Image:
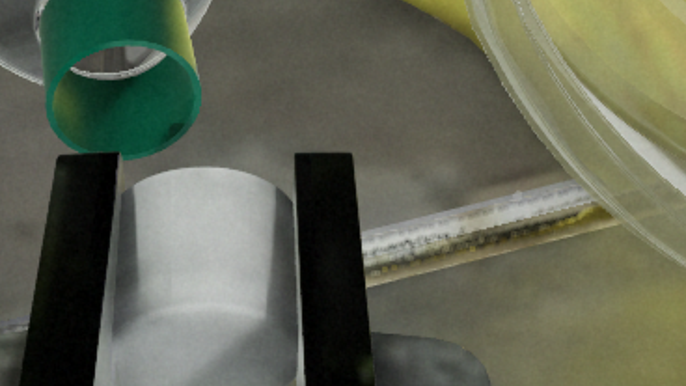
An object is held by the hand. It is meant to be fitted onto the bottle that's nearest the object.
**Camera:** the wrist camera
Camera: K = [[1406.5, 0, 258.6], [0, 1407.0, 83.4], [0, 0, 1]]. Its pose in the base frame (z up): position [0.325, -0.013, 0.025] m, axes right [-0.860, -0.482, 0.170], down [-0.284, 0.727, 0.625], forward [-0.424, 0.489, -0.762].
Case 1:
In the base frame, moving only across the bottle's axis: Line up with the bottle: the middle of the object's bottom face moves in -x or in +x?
+x
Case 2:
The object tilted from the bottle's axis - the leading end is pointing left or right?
right
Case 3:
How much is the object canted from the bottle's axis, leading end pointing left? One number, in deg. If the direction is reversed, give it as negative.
-8.5
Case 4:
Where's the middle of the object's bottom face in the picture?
(203, 225)
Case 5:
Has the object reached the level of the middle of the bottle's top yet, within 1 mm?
no
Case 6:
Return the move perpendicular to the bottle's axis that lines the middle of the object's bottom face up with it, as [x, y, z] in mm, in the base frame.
[7.3, 1.7, 0.0]
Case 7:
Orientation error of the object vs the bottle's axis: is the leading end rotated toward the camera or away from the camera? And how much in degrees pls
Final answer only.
toward, 8.7°
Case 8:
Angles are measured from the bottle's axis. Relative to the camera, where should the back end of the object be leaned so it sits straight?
Toward the camera
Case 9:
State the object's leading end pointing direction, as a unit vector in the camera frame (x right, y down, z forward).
[-0.03, -0.75, 0.66]
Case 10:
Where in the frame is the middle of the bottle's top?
(124, 102)
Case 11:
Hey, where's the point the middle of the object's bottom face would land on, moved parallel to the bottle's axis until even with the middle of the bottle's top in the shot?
(179, 108)
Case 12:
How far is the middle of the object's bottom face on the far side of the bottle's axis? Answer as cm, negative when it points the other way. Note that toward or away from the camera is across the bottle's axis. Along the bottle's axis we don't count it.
+0.3
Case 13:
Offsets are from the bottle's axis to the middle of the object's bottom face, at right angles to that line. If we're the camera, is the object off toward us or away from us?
away from us
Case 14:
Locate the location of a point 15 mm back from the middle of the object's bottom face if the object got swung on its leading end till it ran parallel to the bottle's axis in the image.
(221, 320)
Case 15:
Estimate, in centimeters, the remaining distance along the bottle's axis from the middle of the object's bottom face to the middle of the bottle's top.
2.2 cm
